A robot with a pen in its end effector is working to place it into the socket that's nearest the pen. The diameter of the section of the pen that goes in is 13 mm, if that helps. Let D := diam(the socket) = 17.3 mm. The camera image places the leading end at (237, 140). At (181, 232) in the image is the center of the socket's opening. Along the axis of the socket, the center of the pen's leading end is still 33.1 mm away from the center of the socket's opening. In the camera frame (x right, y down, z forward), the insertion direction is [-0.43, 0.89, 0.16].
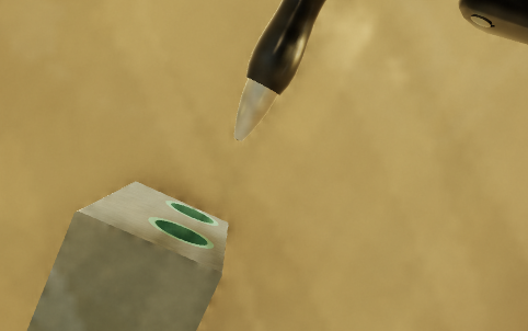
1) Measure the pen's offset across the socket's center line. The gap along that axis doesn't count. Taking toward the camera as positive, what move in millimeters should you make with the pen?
-5.2 mm
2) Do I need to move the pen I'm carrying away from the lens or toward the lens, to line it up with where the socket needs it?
I need to move it away from the lens.
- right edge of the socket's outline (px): (207, 243)
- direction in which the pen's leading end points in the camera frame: [-0.46, 0.87, 0.20]
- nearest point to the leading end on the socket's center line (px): (225, 134)
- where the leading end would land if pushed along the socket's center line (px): (192, 241)
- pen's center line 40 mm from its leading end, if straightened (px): (296, 8)
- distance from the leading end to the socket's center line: 6.5 mm
